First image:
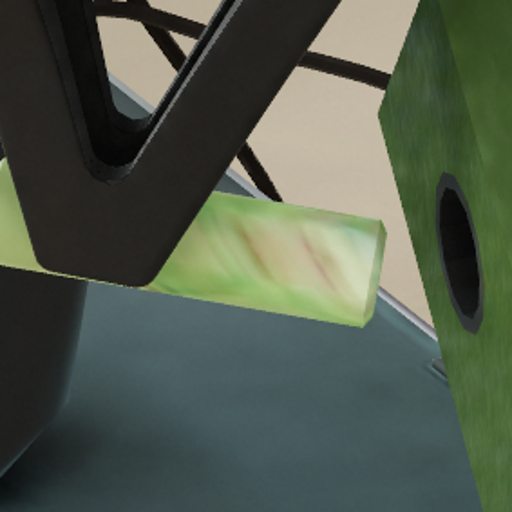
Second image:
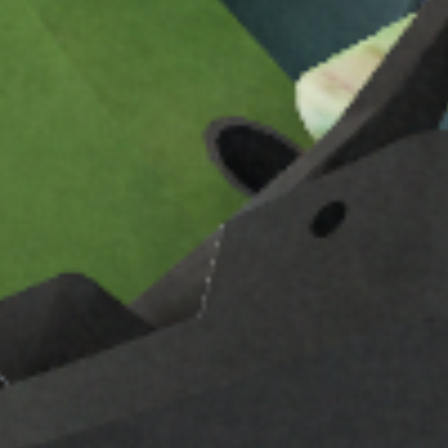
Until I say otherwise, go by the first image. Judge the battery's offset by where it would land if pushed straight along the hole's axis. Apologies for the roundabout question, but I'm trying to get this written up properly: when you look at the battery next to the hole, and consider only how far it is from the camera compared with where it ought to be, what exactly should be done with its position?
Move it closer to the camera

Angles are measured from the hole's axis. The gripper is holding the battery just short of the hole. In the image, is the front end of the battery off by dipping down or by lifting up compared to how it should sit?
down

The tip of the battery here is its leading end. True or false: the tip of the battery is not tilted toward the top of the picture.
True

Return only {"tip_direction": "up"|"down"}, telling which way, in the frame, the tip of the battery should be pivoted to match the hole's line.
{"tip_direction": "up"}

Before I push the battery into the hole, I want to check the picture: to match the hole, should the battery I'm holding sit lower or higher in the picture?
higher

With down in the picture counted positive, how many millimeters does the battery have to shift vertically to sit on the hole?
-1 mm

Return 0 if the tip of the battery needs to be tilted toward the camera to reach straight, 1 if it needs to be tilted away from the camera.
1

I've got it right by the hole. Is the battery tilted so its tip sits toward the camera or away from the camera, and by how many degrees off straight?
Tip toward the camera, 14.3°

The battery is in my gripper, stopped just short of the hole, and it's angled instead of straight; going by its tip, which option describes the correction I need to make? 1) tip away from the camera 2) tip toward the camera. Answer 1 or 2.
1
